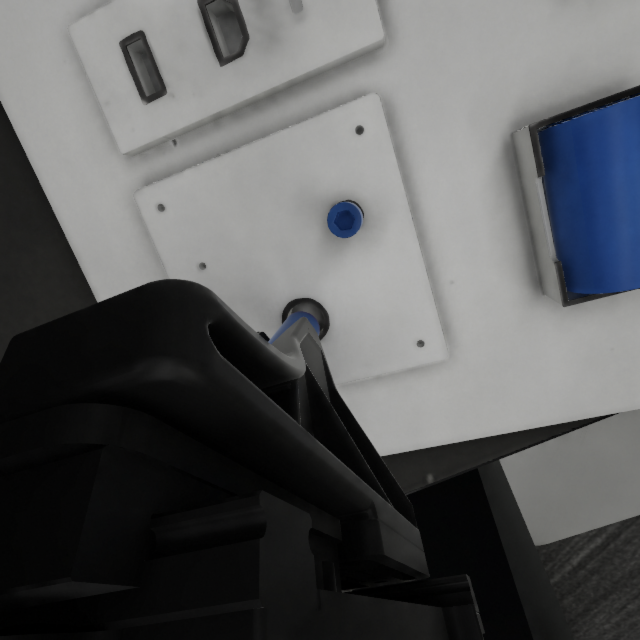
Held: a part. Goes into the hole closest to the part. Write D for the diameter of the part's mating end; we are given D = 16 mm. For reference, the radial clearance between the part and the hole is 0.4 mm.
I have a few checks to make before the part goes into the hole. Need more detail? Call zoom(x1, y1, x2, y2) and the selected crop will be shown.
zoom(260, 270, 360, 370)
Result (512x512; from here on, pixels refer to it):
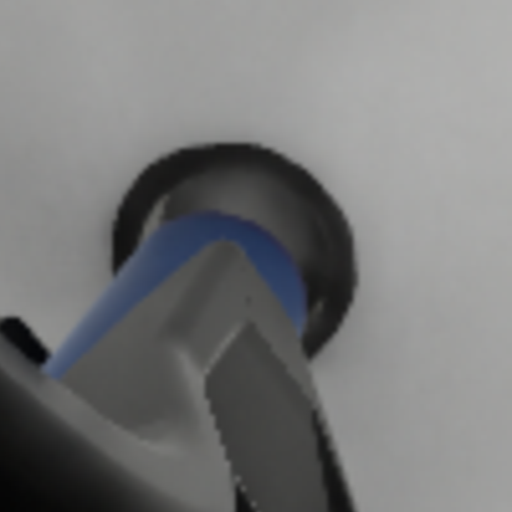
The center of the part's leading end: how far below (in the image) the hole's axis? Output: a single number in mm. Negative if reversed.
1.9
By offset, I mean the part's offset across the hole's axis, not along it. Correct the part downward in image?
No
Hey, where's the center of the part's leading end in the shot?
(215, 299)
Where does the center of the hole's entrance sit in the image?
(233, 264)
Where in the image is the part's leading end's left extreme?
(125, 295)
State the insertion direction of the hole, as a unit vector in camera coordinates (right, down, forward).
[0.16, -0.30, 0.94]
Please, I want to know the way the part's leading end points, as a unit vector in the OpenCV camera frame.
[0.15, -0.28, 0.95]
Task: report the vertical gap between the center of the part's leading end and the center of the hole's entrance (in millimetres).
4.2 mm
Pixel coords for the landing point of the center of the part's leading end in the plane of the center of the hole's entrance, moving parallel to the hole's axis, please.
(225, 284)
